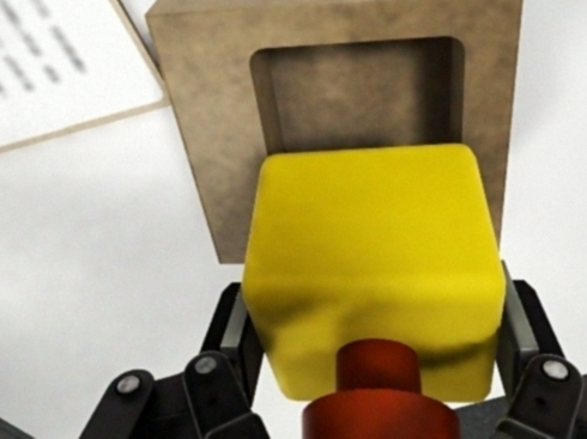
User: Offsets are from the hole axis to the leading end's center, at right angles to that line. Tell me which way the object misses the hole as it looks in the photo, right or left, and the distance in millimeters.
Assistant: Right, 4 millimeters

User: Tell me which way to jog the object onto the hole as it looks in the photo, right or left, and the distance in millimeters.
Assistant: Left, 4 millimeters

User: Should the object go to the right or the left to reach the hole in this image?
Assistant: The left

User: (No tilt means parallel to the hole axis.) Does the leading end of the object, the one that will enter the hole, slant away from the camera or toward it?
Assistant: toward

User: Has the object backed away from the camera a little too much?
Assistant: Yes

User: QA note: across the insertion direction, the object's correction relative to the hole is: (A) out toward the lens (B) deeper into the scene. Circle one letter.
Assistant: A

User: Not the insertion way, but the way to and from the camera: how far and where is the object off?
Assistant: 28 mm too far from the camera
